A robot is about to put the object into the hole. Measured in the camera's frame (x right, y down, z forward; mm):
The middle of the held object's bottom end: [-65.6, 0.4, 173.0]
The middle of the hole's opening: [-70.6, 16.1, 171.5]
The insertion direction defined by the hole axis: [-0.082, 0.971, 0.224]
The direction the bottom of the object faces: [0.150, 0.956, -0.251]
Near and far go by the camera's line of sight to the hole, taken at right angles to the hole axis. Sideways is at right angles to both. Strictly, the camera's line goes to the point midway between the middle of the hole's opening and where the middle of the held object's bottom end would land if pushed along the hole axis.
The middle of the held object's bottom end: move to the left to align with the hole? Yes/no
Yes
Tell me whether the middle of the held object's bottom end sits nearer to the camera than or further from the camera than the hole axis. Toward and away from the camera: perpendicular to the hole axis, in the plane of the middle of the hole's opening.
Further
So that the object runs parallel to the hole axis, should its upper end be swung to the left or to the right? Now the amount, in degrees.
Right, 2 deg
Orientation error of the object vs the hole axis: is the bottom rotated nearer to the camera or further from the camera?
Nearer
